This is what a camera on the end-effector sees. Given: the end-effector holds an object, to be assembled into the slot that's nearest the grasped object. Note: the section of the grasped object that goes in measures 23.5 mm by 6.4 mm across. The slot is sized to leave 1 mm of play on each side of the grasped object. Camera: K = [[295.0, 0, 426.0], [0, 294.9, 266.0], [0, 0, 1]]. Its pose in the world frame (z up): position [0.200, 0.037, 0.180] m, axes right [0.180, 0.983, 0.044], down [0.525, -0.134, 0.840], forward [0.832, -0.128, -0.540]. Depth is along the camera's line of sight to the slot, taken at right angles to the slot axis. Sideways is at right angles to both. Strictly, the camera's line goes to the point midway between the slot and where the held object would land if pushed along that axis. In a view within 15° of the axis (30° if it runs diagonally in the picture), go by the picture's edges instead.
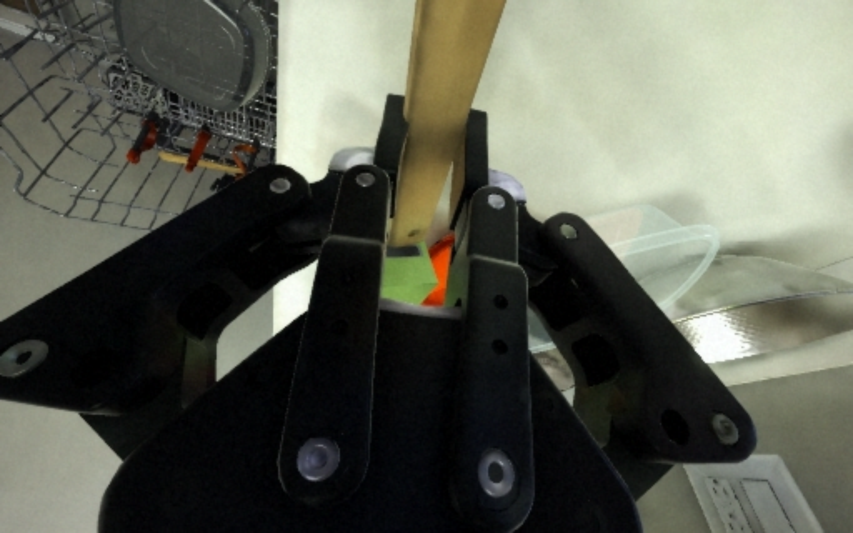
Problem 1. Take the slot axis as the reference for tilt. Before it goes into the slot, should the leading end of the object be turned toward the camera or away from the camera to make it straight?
toward

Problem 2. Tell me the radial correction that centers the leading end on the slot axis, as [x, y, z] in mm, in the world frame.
[0.1, 0.2, 0.9]

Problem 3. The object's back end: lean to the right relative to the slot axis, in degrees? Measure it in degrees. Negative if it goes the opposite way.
-7.0

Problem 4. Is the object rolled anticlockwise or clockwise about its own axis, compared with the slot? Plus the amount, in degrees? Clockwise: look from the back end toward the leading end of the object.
0.4 deg anticlockwise

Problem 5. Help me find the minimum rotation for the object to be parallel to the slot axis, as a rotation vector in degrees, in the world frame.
[-8, -12, -14]

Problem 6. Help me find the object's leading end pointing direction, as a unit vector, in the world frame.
[0.92, -0.32, -0.24]

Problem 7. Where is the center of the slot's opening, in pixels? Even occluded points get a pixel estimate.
[401, 251]

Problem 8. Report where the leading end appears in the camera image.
[405, 241]

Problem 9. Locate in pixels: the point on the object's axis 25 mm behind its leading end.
[410, 223]

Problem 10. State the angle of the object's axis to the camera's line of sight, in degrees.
24.2

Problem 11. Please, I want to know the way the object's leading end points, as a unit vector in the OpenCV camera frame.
[-0.16, 0.32, 0.93]

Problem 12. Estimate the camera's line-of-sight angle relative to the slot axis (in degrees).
39.8

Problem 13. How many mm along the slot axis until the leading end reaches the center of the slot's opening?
9.7 mm

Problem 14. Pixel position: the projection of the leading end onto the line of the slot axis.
[406, 242]

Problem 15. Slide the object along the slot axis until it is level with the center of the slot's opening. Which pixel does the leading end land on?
[400, 250]
